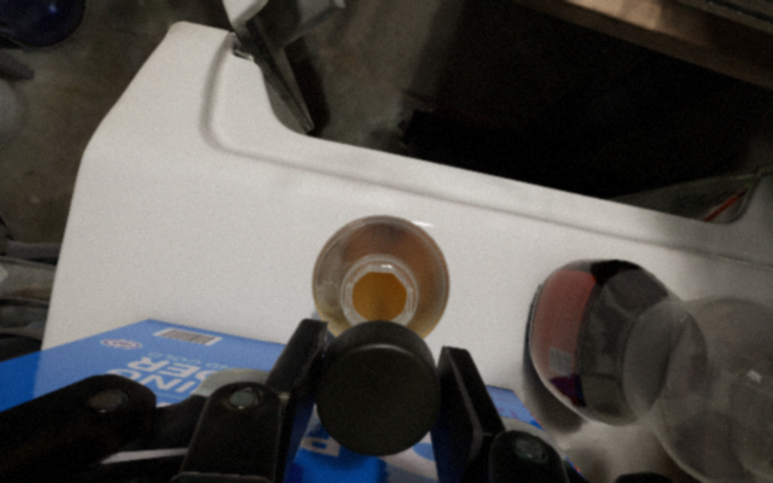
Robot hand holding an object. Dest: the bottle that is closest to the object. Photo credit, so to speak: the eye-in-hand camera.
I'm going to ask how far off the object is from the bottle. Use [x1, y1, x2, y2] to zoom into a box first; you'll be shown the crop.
[240, 223, 500, 483]
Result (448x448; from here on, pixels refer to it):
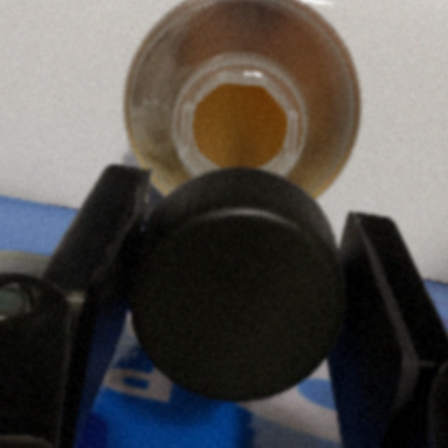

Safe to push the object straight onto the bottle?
No. Swing the object's tail end 10° toward the top of the picture, pivoting on its leading end. Move the object 14.2 mm toward the top of the picture. Then guide it straight on.

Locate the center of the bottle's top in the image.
(238, 135)

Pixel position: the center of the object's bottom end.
(238, 261)

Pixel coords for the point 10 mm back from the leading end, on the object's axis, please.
(237, 296)

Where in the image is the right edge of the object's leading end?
(338, 261)

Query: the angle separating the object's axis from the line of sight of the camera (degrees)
27

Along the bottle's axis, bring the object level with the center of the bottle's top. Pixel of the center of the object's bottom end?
(242, 208)

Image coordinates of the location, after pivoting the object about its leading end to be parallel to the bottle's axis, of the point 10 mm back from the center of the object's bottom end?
(236, 283)
